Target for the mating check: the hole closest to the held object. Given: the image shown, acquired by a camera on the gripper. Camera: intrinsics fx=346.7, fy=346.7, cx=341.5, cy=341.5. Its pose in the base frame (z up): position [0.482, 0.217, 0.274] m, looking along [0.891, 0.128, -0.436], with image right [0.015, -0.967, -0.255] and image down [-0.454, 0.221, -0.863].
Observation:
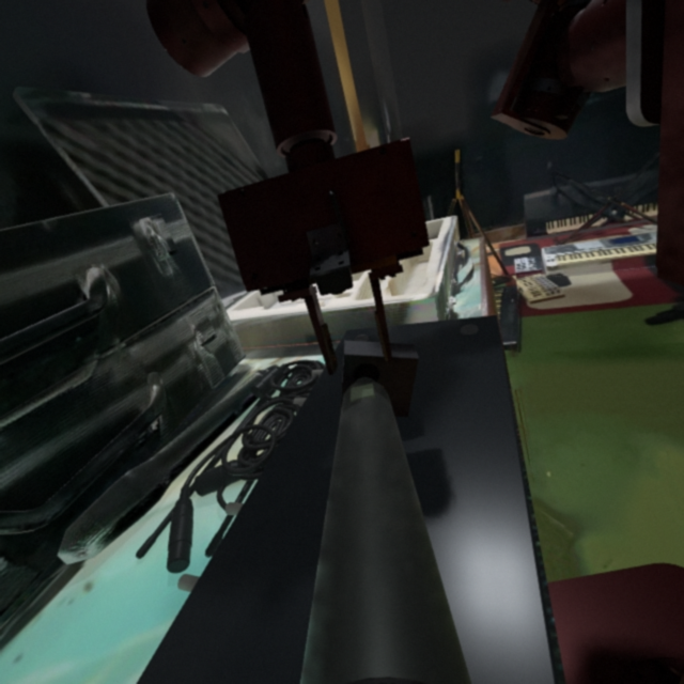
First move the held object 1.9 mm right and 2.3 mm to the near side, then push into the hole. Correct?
Not yet. Tilt the held object's back end 16 degrees to the far side, pivoting on its leading end. Then make that move, and push it straight in.

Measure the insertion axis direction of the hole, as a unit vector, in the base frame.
[1.00, 0.00, 0.00]

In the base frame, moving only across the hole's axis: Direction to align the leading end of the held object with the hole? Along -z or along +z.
+z

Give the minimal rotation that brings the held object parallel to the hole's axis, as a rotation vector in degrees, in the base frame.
[0, -15, -2]

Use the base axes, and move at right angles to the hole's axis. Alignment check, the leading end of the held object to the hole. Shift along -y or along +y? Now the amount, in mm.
2.2 mm -y

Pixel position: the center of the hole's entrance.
(366, 375)

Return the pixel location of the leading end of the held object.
(365, 389)

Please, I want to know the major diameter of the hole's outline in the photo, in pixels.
27

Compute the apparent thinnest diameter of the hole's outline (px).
23

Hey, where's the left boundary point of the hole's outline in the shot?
(352, 376)

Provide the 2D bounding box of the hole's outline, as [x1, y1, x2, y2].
[352, 363, 379, 386]

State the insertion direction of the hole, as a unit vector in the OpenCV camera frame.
[0.01, -0.45, 0.89]

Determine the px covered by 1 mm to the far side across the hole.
0.9

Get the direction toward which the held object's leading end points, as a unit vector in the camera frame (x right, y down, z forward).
[0.04, -0.20, 0.98]

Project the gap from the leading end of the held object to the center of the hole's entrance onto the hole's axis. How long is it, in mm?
19.0 mm

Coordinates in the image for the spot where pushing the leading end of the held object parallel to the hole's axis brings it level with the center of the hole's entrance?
(364, 377)

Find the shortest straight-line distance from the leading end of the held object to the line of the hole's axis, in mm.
3.0
